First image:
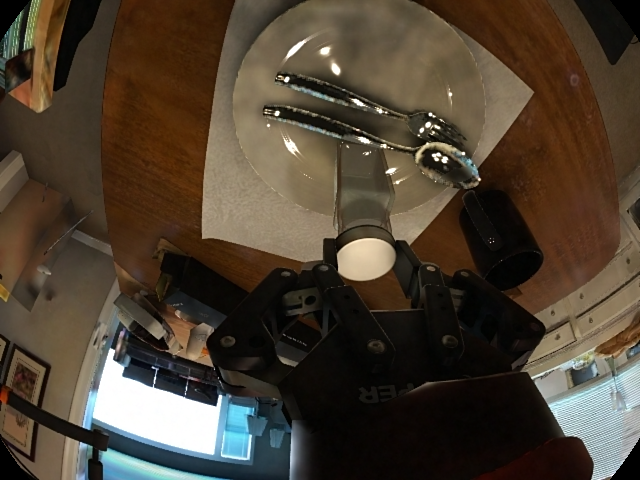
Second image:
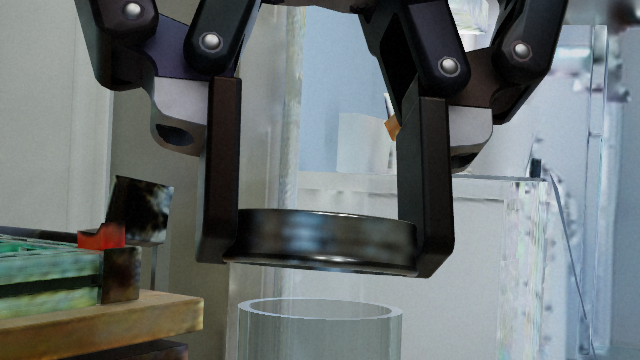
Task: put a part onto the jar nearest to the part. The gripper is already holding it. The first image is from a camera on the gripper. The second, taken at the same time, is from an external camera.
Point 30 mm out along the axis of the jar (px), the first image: (367, 271)
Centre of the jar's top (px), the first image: (365, 235)
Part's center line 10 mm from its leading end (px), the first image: (365, 260)
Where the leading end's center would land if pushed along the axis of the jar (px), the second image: (318, 309)

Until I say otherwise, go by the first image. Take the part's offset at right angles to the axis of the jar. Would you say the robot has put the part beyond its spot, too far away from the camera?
Yes

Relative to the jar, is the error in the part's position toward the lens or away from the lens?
Away from the lens

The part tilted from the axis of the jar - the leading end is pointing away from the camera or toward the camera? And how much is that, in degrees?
Away, 5°

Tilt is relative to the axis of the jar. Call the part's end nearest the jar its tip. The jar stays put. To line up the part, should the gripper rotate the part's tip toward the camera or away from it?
Rotate the tip 5° toward the camera.
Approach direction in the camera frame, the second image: [-0.03, 1.00, 0.01]
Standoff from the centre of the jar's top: 9 mm
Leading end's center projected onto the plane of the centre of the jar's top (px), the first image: (362, 239)
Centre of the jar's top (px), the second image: (320, 307)

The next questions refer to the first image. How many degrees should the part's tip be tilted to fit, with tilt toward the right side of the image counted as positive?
5°

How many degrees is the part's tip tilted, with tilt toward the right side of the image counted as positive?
-5°
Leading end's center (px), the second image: (319, 269)
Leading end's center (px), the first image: (363, 249)
